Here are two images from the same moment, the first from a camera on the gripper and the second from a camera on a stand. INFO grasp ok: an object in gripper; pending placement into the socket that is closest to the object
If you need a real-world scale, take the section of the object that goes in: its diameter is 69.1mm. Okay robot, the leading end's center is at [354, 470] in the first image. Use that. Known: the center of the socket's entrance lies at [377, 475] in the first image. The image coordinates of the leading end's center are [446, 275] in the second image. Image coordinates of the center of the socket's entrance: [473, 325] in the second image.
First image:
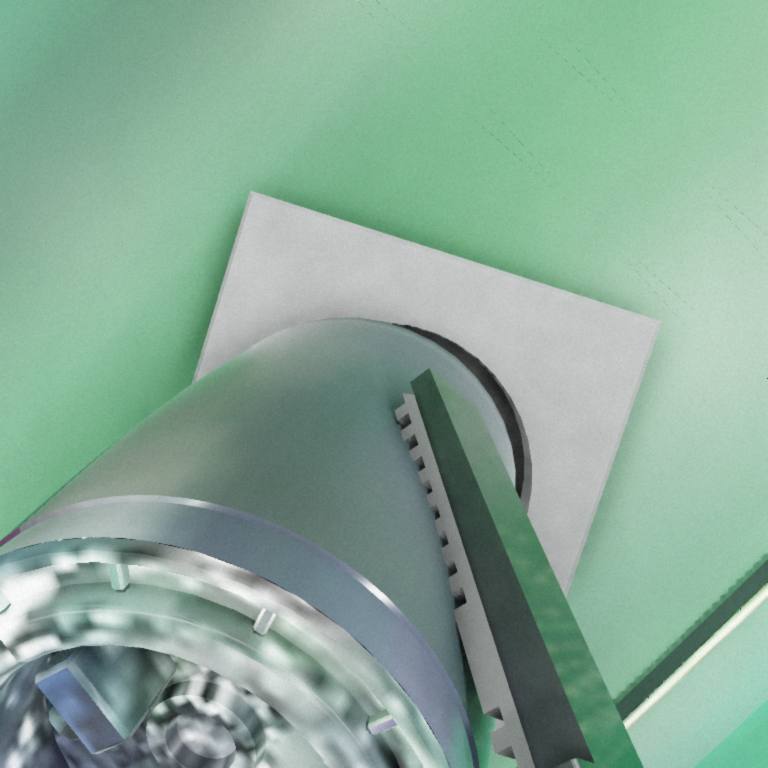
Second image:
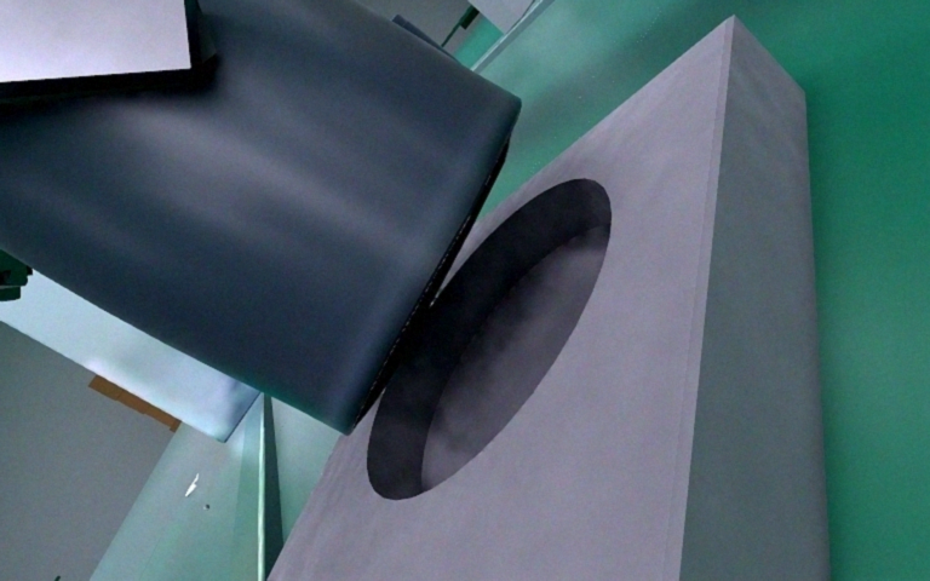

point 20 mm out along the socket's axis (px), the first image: [371, 492]
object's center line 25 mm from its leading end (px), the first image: [323, 525]
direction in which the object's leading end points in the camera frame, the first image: [0.19, -0.30, 0.93]
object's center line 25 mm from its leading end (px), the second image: [331, 211]
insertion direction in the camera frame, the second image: [0.78, 0.56, 0.29]
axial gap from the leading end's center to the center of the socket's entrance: 9.7 mm
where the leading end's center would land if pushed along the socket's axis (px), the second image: [485, 303]
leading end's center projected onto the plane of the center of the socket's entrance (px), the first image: [358, 463]
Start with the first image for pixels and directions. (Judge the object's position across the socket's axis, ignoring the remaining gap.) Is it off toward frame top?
Yes
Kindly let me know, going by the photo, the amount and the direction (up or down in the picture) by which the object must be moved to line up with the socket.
Down, 2.7 mm
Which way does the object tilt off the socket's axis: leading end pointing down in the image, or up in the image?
up
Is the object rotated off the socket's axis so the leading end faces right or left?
right
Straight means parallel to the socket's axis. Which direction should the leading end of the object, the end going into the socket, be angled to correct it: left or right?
left
